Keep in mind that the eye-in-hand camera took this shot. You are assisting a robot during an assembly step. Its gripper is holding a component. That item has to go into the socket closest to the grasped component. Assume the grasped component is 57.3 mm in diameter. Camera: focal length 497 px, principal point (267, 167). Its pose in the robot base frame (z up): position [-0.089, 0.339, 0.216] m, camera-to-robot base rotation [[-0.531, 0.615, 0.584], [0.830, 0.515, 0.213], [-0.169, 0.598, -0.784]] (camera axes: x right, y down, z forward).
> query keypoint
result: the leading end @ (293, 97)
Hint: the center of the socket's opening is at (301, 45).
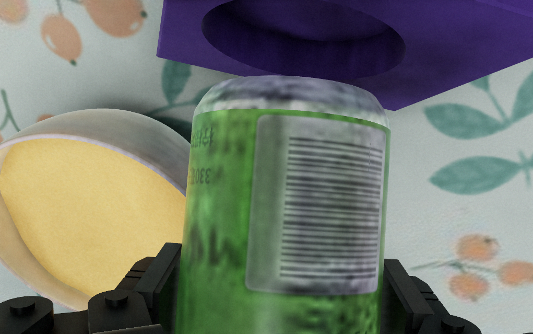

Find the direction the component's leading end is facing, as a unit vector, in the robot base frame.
[-0.61, -0.43, -0.67]

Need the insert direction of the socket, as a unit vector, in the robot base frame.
[-0.61, -0.35, -0.71]

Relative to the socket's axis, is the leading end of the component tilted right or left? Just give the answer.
left

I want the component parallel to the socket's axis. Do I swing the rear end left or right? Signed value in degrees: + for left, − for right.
4

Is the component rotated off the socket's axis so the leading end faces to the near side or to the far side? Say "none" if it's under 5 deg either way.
none

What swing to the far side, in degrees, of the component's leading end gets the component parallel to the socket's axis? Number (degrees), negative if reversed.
3

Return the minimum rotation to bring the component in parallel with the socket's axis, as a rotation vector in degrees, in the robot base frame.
[4, -2, -3]

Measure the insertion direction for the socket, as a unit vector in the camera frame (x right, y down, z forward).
[0.15, -0.98, 0.13]

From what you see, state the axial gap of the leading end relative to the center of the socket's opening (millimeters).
14.9

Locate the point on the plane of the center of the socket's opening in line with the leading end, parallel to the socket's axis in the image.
(300, 49)
